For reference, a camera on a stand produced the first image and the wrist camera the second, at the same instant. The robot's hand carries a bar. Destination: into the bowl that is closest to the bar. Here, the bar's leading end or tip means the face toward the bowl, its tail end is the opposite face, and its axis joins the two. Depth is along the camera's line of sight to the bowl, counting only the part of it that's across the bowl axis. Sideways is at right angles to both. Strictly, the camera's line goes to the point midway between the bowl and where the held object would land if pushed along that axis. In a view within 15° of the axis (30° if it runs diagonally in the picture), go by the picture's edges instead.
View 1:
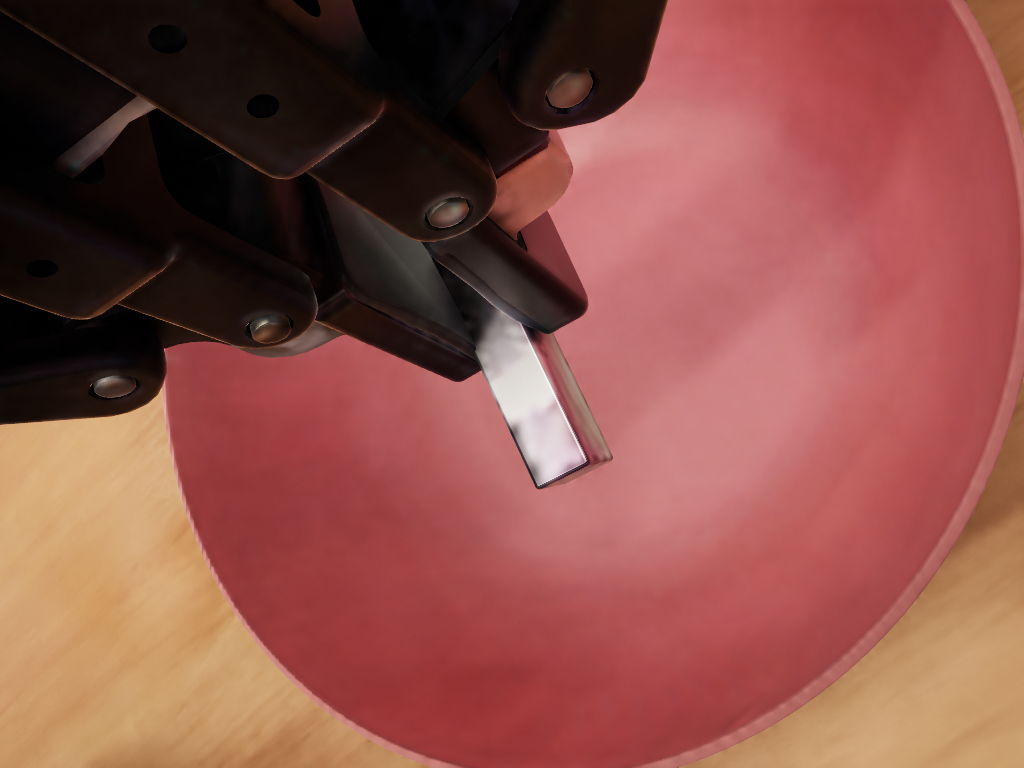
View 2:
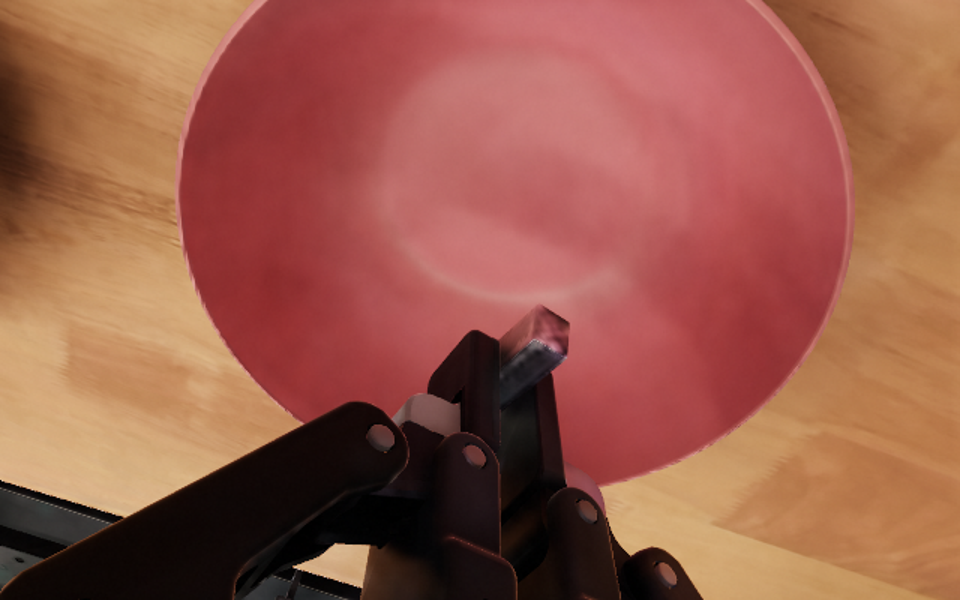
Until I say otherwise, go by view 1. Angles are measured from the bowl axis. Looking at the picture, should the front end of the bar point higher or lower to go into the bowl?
lower

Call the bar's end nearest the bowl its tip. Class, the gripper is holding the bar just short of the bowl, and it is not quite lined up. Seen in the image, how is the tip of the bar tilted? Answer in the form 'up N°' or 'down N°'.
up 5°

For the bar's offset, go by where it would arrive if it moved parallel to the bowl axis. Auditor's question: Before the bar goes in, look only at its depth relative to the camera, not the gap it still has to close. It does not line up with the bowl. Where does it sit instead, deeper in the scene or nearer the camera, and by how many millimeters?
Nearer the camera, 15.1 mm

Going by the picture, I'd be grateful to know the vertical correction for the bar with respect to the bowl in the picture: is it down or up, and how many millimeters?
Up, 2.5 mm

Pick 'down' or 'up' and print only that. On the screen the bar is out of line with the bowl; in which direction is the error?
down

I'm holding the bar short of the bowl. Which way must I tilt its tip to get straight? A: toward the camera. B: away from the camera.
A
